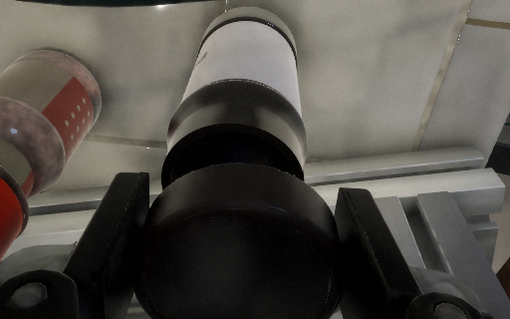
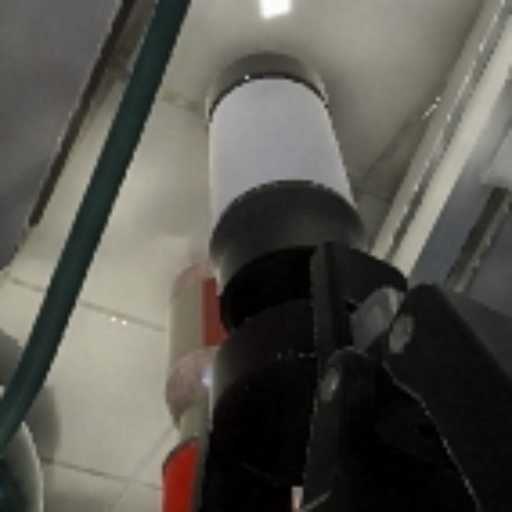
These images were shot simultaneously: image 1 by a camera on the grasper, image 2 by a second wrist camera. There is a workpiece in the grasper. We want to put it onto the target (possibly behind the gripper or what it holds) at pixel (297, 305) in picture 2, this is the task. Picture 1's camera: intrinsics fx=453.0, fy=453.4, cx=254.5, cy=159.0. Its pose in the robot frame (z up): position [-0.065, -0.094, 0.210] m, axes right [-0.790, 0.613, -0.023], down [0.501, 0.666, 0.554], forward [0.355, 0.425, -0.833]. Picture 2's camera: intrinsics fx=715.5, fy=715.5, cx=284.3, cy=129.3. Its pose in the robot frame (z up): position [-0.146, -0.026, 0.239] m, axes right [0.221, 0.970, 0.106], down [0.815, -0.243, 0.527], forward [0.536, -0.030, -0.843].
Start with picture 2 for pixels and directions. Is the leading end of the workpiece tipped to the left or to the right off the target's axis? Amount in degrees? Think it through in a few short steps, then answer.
Leading end at (310, 371)
10 mm back along its center line: (316, 408)
If it were straight, that would be at (317, 409)
The difference has a component of 0.3 px to the left
At about 4.7 px/mm, that's 0.3 / 4.7 = 0.1 mm
Its back end leans asin(0.1 / 10) = 1° that way, so its leading end points to the right
So: Right, 1°
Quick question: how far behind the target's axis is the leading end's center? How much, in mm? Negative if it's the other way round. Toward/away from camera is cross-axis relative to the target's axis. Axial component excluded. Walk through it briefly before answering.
Picture 2: leading end at (310, 371), target at (297, 305)
Picture 1: leading end at (240, 242), target at (232, 186)
Let g be the gap along the axis, d the offset away from picture 2's camera, and s the offset to the right in picture 2
s ≈ 0.5 mm
In picture 2 it looks 14.5 mm out along the axis: 0.72 g + 0.69 d = 14.5
In picture 1 it looks 3.3 mm across the axis (right is positive): -0.78 d + 0.63 s = 3.3
Solving: g = 23.8 mm, d = -3.8 mm
So: -3.8
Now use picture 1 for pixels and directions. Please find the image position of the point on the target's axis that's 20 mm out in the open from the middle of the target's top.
(227, 236)
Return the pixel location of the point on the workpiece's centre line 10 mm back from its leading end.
(239, 274)
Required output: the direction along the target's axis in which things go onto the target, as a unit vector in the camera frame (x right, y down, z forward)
[0.02, -0.55, 0.83]
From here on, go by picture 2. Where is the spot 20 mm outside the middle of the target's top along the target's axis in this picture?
(308, 369)
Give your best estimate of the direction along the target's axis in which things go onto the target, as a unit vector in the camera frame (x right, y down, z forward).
[-0.11, -0.53, 0.84]
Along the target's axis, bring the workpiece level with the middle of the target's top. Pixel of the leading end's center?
(297, 294)
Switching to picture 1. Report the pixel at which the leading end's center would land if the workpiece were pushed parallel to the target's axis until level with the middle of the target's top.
(245, 182)
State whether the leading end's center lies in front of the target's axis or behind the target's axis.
In front
